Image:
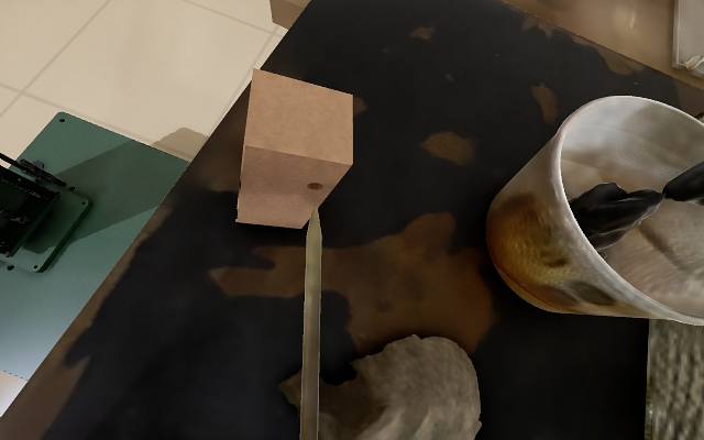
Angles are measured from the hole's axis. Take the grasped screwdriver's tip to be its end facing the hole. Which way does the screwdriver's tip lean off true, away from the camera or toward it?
Toward
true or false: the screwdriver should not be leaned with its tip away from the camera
false
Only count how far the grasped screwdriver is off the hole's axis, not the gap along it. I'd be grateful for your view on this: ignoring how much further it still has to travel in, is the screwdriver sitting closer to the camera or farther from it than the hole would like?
closer
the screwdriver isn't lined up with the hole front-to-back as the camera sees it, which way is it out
forward, toward the camera
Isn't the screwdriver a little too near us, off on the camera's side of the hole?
Yes
